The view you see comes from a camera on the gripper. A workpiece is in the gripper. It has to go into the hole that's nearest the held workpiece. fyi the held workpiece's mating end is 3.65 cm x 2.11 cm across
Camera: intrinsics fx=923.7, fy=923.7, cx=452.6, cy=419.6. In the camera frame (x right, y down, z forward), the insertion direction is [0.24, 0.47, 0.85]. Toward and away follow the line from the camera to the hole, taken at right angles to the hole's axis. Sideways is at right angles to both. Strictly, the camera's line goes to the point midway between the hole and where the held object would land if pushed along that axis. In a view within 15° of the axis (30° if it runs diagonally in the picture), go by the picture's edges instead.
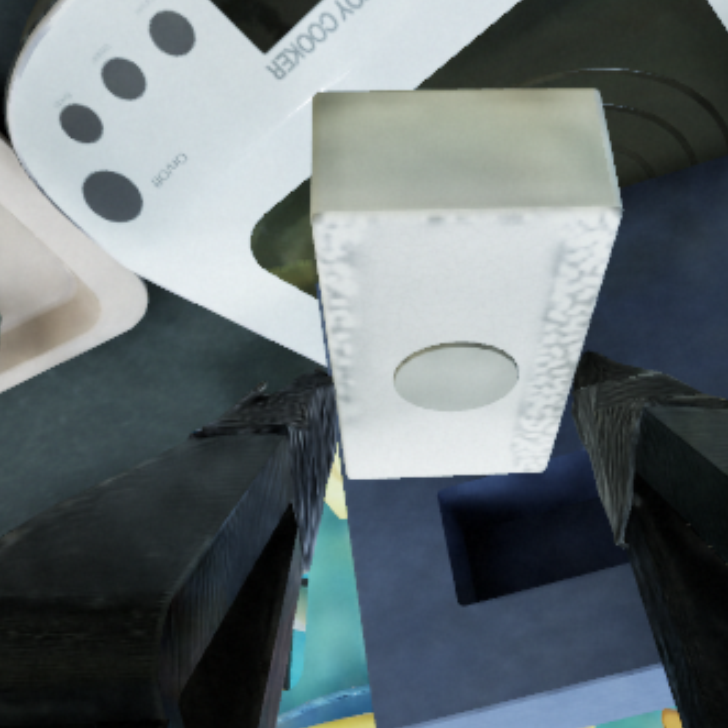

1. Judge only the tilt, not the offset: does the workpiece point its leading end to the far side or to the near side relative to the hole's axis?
Far side
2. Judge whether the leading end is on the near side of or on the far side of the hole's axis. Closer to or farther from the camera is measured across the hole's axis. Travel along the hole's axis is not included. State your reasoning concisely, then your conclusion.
Leading end at (443, 426), hole at (545, 520)
Gap along the axis ≈ 24.6 mm
Pushed straight in, it lands at (472, 481)
Its miss has a component of 66.2 px to the far side
Scale that way ≈ 4.39 px/mm
Offset = 66.2 / 4.39 = 15.1 mm
=> Far side
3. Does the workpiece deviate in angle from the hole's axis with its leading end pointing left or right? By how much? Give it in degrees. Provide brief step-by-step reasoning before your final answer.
Leading end at (443, 426)
50 mm back along its center line: (455, 258)
If it were straight, that would be at (356, 262)
The difference has a component of 91.0 px right
At about 7.09 px/mm, that's 91.0 / 7.09 = 12.8 mm
Its back end leans asin(12.8 / 50) = 15° that way, so its leading end points left
=> Left, 15 degrees
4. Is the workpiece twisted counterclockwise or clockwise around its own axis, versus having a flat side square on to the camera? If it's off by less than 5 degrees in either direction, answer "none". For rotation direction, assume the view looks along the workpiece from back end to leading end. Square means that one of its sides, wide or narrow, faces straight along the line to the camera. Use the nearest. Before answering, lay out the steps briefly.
Across its leading end, its midline runs from (346, 430) to (540, 423)
Square to the camera, that would run from (346, 420) to (540, 433)
So it's rolled about 7° counterclockwise
=> Counterclockwise
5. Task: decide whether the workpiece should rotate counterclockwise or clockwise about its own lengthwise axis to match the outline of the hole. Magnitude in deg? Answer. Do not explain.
Counterclockwise, 7 degrees
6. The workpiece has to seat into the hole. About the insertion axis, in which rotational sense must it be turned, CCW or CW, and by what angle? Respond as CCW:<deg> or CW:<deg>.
CCW:7
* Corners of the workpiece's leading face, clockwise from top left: (345, 381), (534, 375), (546, 473), (346, 481)
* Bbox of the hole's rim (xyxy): [436, 437, 666, 607]
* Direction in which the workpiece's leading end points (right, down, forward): [-0.04, 0.48, 0.88]
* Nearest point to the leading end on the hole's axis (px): (524, 468)
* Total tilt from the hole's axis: 16 degrees
